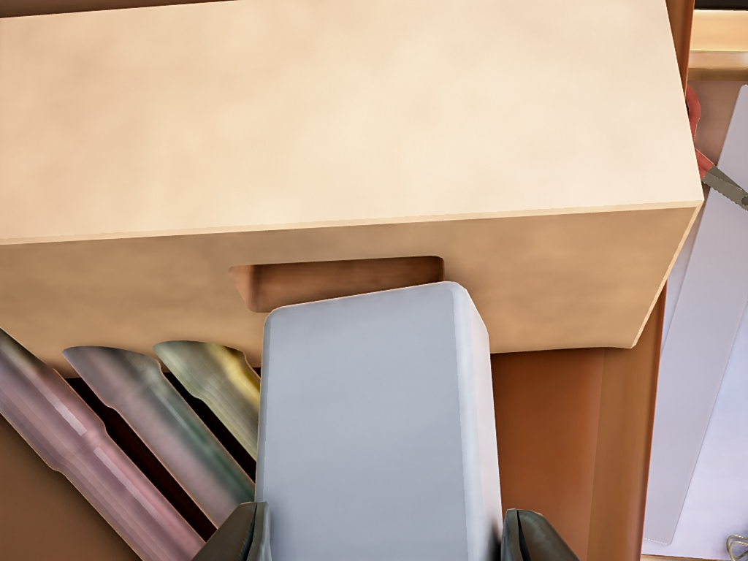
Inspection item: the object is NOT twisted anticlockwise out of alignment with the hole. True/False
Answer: False

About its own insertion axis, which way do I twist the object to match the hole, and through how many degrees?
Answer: Clockwise, through 13 degrees.

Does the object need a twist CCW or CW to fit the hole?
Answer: It needs a 13° twist CW.

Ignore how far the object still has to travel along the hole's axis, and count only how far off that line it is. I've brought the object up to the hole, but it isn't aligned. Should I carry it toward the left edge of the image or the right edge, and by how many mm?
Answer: The left edge, 4.6 mm

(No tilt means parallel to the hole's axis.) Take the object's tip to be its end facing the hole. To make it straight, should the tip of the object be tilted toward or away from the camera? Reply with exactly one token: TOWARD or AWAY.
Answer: TOWARD

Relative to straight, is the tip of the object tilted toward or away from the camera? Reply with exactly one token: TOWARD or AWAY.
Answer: AWAY
